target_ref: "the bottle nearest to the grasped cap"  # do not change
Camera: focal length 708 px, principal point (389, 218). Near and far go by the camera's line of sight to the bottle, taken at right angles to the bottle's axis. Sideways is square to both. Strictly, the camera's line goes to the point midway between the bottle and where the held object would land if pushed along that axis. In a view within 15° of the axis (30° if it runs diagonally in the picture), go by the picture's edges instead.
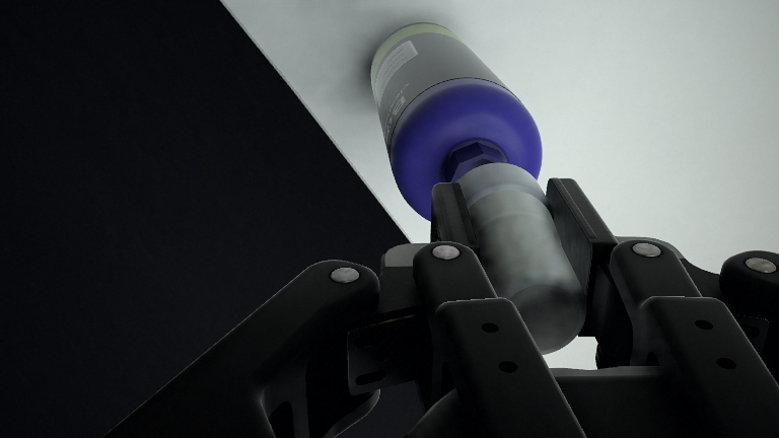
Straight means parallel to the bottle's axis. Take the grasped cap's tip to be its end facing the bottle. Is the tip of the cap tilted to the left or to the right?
The tip is tilted to the right.

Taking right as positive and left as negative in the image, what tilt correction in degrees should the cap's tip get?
-3°

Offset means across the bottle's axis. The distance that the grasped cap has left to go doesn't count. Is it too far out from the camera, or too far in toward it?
Too far in toward the camera, 6 mm.

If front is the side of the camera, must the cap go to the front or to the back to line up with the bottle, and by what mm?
To the back, 6 mm.
